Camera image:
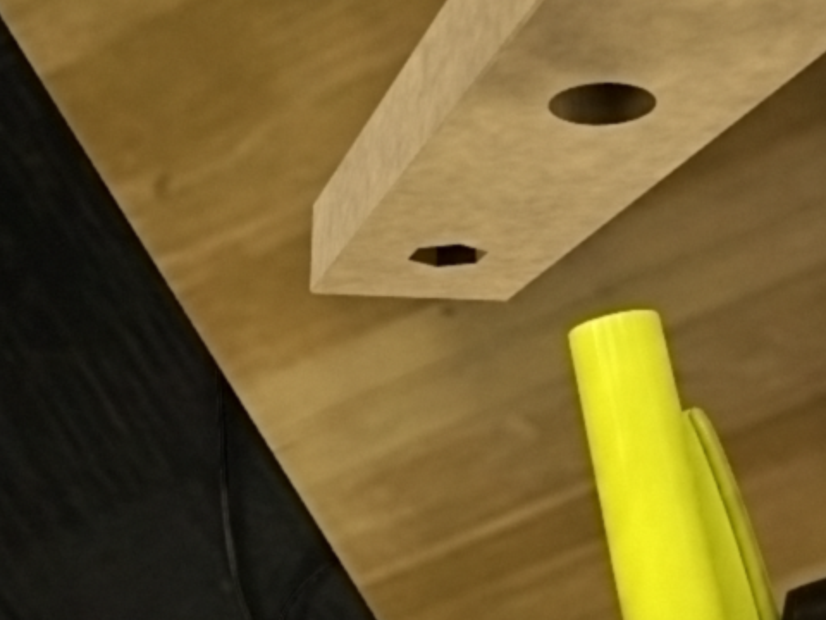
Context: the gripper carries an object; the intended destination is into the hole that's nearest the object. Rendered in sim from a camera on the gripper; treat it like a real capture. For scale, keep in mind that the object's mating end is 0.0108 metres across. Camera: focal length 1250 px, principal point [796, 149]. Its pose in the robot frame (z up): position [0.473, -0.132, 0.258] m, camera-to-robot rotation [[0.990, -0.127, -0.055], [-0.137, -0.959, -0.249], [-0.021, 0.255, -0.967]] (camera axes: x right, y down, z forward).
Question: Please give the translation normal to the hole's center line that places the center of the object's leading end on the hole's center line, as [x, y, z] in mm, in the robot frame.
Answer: [-1.7, -4.3, -6.2]
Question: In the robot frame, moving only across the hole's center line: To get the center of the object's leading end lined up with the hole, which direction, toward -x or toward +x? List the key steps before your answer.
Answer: Move to the right ≈ 0.0 mm, along [0.98, -0.13, -0.18]
Move further from the camera ≈ 7.7 mm, along [-0.22, -0.56, -0.80]
x: 0.0 × 0.98 + 7.7 × -0.22 = -1.7 mm
Answer: -x
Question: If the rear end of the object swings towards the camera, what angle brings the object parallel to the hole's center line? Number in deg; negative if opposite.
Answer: 1
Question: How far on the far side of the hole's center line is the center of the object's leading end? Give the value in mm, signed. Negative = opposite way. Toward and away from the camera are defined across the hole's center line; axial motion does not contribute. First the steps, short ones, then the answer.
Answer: Leading end at [613, 323], hole at [602, 104]
Gap along the axis ≈ 31.0 mm
Pushed straight in, it lands at [601, 80]
Its miss has a component of 24.2 px nearer to the camera
Scale that way ≈ 3.14 px/mm
Offset = 24.2 / 3.14 = 7.7 mm
Answer: -7.7
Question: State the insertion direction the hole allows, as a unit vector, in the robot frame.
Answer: [0.00, 0.82, -0.57]
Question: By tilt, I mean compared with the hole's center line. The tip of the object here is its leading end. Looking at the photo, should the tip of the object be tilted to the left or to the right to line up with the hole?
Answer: To the right.
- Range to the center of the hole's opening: 16.6 cm
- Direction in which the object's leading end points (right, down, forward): [-0.26, -0.91, 0.31]
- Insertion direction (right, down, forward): [-0.10, -0.93, 0.35]
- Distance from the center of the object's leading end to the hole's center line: 7.7 mm
